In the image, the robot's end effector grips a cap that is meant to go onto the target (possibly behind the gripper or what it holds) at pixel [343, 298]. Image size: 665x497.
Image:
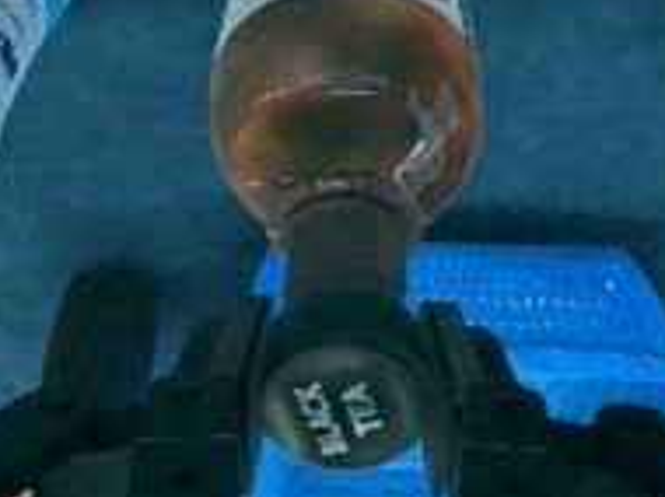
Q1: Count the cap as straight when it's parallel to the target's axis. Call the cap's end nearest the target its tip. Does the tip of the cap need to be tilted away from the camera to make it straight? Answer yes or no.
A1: no

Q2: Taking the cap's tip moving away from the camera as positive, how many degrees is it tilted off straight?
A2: 20.8°
